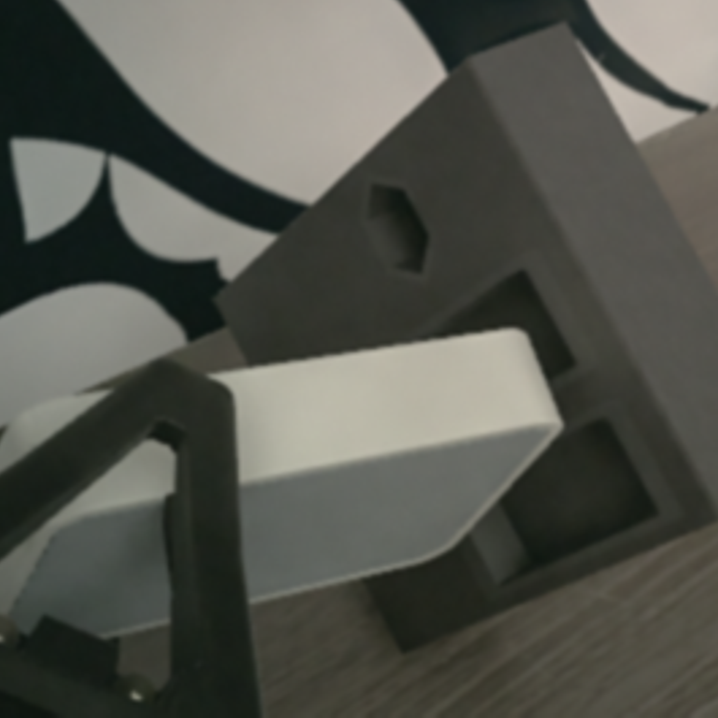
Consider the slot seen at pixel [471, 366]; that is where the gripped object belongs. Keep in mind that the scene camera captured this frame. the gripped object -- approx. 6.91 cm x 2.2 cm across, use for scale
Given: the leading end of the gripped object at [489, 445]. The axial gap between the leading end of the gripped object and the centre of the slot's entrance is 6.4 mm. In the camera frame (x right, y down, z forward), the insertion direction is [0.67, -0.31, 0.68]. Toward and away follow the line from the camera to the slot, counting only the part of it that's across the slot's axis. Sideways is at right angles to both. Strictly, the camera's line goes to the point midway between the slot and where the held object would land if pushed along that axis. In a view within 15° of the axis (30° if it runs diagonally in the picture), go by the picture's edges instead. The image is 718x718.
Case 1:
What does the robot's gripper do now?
Swing the gripped object's rear end 15.7 degrees down in the image, pivoting on its leading end. Turn it 11.3 degrees clockwise, as seen from its rear end. Move the gripped object 16.7 mm up in the image and 1.8 mm away from the camera. Then slide it straight in.
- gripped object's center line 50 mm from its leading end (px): [268, 490]
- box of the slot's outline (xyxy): [379, 265, 577, 455]
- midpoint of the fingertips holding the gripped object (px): [132, 481]
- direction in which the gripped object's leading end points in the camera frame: [0.78, -0.06, 0.62]
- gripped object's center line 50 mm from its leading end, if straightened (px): [293, 556]
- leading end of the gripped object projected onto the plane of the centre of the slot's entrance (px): [511, 432]
